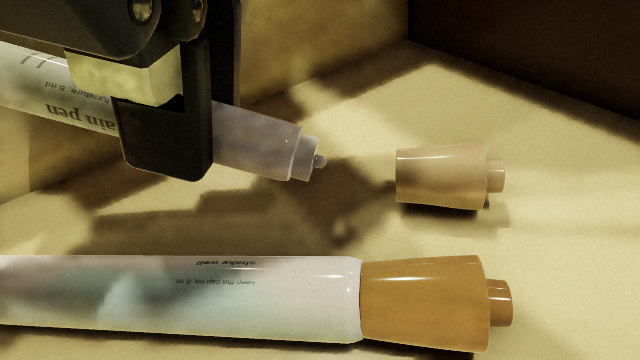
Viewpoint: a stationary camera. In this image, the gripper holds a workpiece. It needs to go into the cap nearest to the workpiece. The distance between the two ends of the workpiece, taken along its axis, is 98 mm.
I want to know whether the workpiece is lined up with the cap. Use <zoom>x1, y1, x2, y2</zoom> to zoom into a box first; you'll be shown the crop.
<zoom>210, 50, 440, 280</zoom>
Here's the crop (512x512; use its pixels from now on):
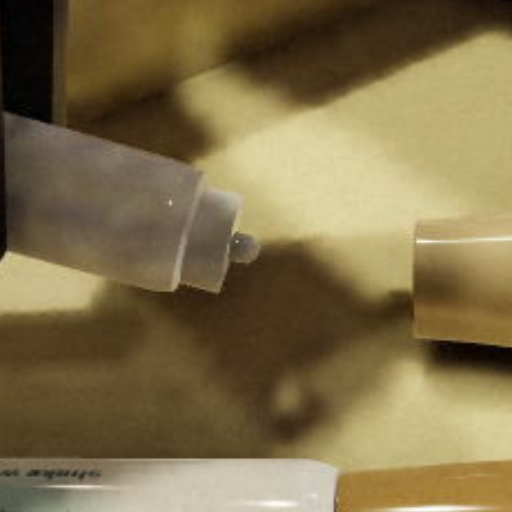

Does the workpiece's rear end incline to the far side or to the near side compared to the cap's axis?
near side

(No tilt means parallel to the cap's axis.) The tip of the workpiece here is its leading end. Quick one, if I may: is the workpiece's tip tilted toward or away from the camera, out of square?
Away

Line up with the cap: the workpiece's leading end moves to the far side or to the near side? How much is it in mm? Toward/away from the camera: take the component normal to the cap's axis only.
Unclear from this view: probably between 13.0 mm to the near side and 8.0 mm to the far side. I'd look again from closer, or from another side.

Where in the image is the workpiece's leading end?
[258, 252]

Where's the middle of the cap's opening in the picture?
[415, 278]

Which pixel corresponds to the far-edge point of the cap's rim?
[418, 278]

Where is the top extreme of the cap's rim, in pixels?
[416, 225]

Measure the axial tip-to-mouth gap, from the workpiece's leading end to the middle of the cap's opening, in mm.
18.8 mm

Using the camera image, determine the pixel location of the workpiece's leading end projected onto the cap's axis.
[267, 277]

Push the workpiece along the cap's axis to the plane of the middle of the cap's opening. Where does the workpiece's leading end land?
[413, 252]

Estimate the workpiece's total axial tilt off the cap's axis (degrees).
19°
